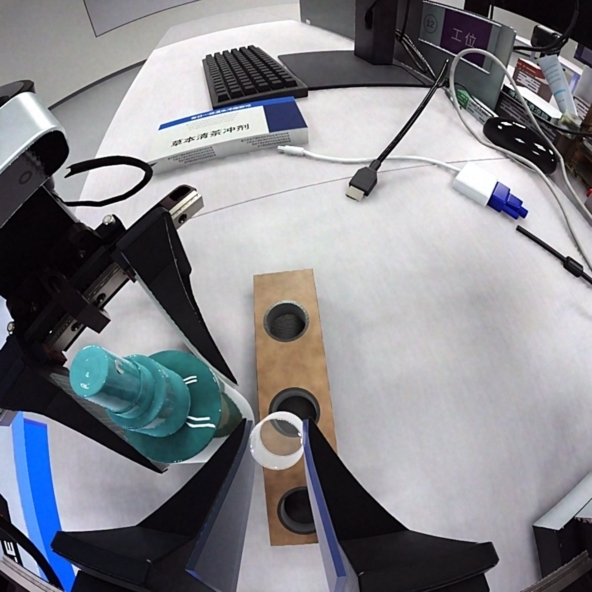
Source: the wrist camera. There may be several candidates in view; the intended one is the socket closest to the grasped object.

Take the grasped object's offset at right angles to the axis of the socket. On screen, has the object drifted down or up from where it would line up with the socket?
Down

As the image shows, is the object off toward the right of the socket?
No

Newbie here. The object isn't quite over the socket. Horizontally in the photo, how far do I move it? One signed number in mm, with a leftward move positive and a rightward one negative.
-4 mm

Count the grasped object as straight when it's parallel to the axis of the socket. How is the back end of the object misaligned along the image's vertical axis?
Tilted down

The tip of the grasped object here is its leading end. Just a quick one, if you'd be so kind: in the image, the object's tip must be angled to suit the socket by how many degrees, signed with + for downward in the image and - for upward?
+10°
